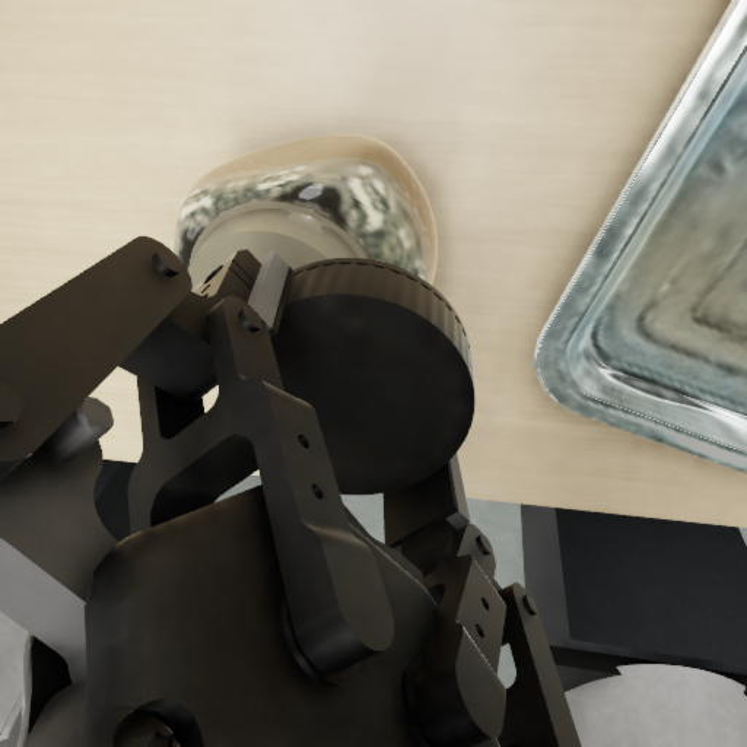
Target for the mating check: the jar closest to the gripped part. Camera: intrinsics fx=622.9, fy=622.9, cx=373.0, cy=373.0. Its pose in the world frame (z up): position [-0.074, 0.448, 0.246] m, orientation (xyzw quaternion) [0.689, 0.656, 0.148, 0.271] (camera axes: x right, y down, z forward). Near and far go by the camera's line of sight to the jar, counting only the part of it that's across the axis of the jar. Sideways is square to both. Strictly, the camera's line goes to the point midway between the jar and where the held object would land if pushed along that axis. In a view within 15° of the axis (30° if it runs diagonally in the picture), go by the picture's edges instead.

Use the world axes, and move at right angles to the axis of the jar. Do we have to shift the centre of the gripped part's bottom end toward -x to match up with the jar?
Yes
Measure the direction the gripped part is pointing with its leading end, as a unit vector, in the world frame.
[-0.01, -0.09, -1.00]
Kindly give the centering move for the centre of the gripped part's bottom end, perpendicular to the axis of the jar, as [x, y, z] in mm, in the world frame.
[-4.7, -28.7, 0.0]
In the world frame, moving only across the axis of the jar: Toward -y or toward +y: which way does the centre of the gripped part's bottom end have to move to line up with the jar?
-y
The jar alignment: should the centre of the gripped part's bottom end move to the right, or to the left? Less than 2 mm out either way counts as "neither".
Left
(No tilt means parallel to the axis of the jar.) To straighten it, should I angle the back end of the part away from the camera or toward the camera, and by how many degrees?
Away from the camera, 2.3 degrees
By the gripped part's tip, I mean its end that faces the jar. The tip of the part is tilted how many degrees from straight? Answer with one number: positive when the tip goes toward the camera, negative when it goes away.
-2.3°
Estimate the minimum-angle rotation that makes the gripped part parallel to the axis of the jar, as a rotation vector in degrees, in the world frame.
[5, 0, 0]
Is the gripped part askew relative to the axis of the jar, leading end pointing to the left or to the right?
Left
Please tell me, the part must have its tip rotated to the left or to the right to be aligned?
To the right.
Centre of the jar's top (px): (270, 316)
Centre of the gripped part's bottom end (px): (354, 363)
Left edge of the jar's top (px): (184, 278)
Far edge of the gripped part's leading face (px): (315, 442)
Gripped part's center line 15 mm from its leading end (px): (349, 396)
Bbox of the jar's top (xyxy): [183, 230, 360, 390]
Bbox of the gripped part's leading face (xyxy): [239, 257, 470, 449]
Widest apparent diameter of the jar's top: 186 px
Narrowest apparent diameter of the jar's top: 150 px
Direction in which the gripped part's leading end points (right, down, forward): [0.06, -0.57, 0.82]
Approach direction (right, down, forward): [0.15, -0.57, 0.81]
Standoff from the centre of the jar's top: 18.2 mm
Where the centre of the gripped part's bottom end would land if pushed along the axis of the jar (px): (365, 329)
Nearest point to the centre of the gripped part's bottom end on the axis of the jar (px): (251, 349)
